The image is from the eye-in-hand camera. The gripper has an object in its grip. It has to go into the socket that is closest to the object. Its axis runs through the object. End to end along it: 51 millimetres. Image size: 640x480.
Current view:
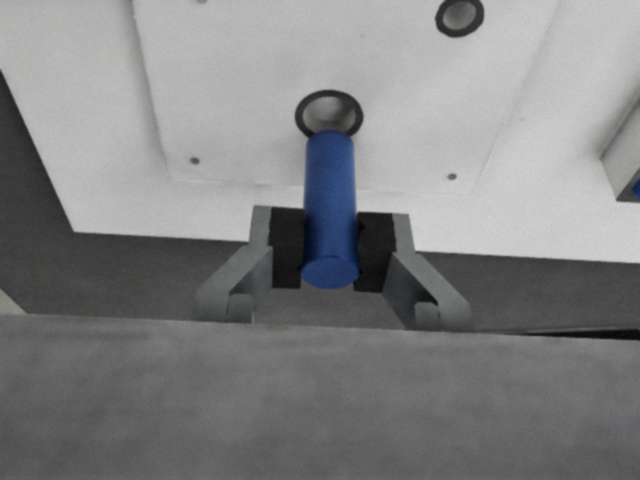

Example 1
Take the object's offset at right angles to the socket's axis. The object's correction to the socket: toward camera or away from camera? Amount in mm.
Toward camera, 10 mm.
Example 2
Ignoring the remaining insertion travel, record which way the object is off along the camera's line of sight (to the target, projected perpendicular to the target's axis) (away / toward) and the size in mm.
Away, 10 mm
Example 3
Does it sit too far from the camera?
Yes.
